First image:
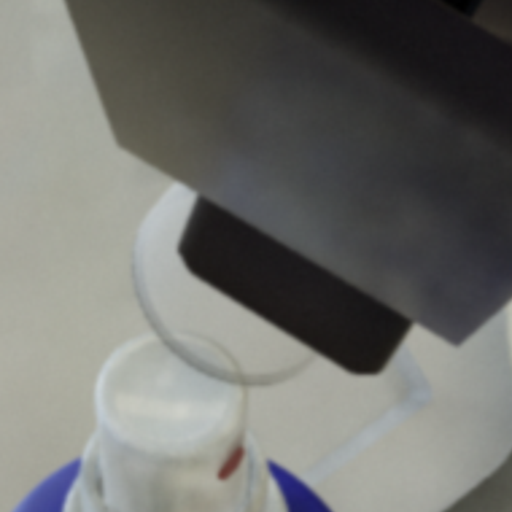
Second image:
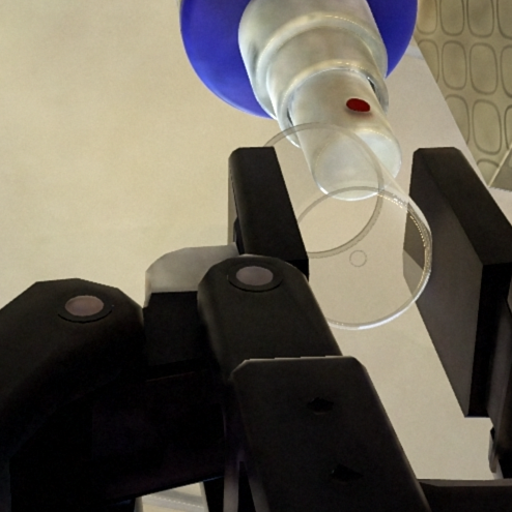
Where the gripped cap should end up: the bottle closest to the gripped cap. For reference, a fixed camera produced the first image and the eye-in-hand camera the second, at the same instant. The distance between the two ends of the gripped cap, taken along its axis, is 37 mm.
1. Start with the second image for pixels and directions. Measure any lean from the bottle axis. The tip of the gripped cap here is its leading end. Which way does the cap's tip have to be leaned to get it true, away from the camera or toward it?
Toward
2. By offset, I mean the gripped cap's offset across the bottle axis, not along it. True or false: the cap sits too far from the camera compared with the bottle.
False
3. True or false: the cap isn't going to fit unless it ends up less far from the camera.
False
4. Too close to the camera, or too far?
Too close.
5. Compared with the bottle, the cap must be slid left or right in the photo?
Right
